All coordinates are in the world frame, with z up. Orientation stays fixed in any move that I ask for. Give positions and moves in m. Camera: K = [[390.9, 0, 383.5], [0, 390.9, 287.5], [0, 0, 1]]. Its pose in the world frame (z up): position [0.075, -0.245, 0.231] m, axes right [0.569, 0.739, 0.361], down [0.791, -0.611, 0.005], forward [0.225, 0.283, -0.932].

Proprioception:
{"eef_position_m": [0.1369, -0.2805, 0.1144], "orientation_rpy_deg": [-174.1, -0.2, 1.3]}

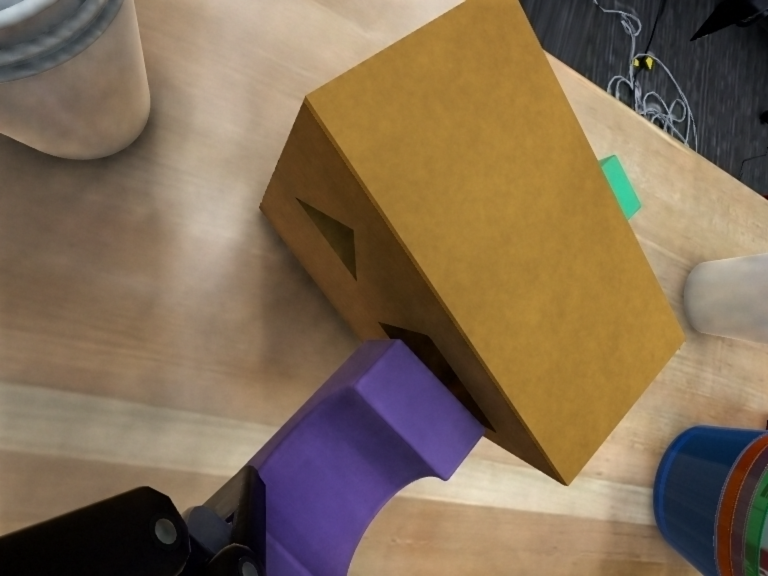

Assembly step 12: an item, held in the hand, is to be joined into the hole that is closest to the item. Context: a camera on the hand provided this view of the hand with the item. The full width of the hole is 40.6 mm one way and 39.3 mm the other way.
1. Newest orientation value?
[-174.1, -0.2, 1.3]
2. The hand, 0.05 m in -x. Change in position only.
[-0.0500, 0.0000, 0.0000]
